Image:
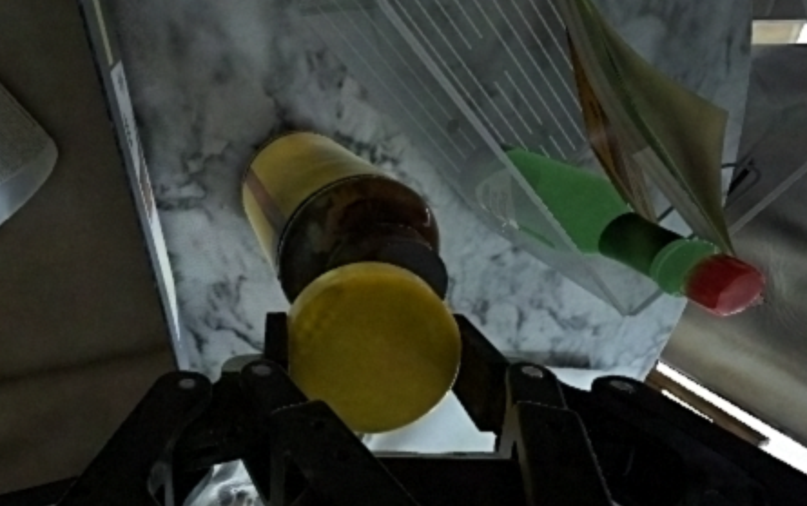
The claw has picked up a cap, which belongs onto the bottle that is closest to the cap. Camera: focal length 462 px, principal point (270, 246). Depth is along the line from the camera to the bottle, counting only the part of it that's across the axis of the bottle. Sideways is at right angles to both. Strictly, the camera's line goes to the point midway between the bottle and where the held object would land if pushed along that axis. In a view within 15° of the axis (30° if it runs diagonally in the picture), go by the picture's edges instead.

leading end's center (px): (364, 339)
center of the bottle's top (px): (393, 297)
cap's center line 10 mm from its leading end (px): (369, 353)
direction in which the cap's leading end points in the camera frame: [0.03, -0.28, 0.96]
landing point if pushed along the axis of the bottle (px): (334, 294)
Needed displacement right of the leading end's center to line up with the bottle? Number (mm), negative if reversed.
18.5
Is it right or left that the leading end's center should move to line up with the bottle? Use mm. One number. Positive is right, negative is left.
18.5
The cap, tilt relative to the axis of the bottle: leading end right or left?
right
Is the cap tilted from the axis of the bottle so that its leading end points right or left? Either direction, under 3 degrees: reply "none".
right
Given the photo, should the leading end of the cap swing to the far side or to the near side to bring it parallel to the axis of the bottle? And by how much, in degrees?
near side, 15 degrees
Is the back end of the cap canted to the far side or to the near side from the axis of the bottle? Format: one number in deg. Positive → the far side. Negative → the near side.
-15
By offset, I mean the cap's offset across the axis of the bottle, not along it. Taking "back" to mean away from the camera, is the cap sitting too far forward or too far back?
too far forward
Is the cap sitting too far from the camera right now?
No
